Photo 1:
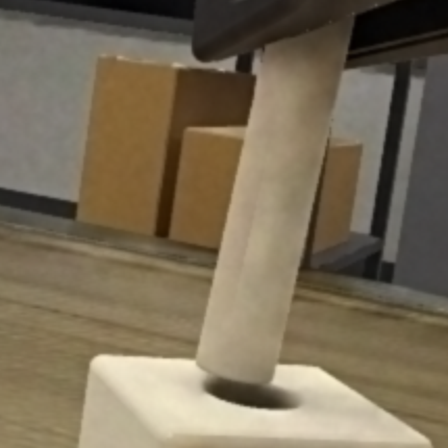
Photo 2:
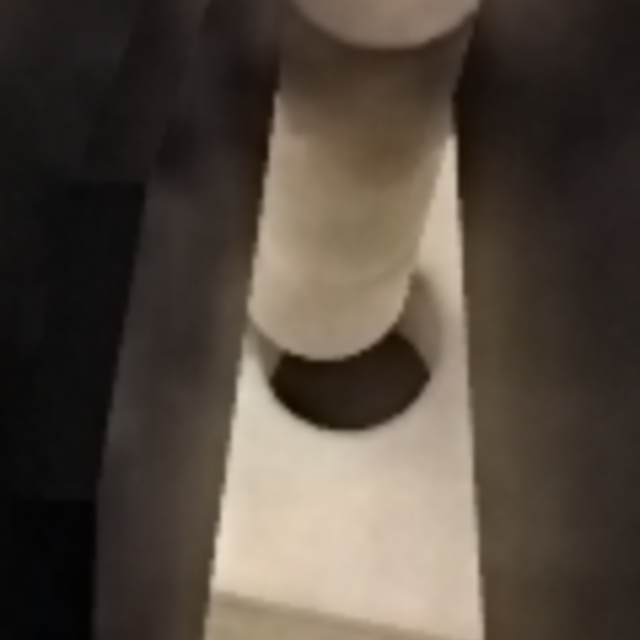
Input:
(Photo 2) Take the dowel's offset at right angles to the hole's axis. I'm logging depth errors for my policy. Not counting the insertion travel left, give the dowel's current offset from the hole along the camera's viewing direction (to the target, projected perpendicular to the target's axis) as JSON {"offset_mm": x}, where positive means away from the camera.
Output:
{"offset_mm": 2.7}
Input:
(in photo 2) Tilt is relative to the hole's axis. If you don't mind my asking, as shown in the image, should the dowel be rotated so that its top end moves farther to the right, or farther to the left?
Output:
Its top end should move 4° farther to the left.
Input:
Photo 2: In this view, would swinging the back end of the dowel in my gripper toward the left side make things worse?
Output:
No
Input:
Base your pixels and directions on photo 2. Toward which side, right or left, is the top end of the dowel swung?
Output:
right
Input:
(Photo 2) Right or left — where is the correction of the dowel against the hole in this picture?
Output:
Right
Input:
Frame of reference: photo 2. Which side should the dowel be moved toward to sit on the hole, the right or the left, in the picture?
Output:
right
